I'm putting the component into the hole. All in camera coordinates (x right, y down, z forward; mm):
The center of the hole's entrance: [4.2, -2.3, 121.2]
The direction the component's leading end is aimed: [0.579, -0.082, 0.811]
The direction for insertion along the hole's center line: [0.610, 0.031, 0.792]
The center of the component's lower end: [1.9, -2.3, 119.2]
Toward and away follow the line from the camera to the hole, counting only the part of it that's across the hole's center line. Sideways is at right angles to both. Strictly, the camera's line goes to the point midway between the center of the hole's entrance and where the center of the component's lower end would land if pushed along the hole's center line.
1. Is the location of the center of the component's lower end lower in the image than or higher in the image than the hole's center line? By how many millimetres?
0.1 mm lower

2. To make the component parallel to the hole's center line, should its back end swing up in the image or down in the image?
up

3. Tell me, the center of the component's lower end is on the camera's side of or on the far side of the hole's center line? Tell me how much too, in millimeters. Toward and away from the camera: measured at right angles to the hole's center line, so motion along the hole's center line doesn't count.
0.6 mm to the far side

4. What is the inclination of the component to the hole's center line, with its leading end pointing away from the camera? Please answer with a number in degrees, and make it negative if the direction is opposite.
2.6
